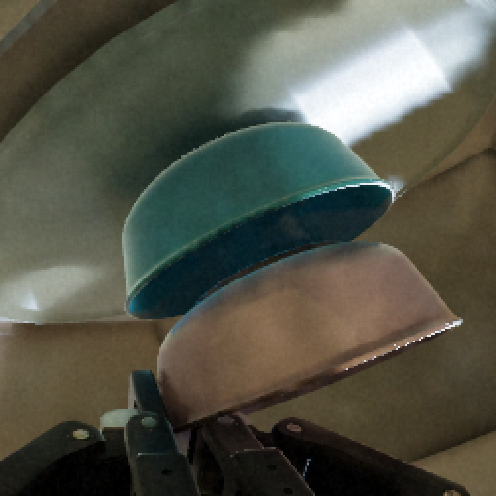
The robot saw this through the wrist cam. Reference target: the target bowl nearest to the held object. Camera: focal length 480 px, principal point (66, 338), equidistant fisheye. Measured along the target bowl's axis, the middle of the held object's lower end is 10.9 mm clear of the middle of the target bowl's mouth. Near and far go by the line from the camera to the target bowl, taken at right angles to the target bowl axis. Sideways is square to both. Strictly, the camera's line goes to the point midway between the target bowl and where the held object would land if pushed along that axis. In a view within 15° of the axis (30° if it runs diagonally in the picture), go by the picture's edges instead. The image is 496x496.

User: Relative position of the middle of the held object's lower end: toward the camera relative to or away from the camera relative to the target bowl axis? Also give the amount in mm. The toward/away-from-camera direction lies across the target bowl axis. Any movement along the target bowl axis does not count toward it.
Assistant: Unclear from this view: probably between 17.0 mm toward and 2.0 mm toward. A closer look or another angle would help.

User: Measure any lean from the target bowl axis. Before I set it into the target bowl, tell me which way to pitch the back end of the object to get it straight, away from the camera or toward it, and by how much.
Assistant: Away from the camera by 5°

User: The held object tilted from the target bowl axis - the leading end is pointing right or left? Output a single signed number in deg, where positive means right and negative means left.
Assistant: +1

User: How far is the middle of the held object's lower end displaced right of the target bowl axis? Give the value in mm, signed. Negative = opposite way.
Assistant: -0.8
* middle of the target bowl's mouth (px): (264, 260)
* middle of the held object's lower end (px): (272, 283)
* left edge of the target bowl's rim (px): (139, 317)
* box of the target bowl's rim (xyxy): [130, 184, 389, 318]
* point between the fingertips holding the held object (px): (155, 393)
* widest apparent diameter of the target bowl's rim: 284 px
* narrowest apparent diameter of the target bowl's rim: 67 px
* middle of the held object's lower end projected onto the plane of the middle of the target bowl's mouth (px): (260, 257)
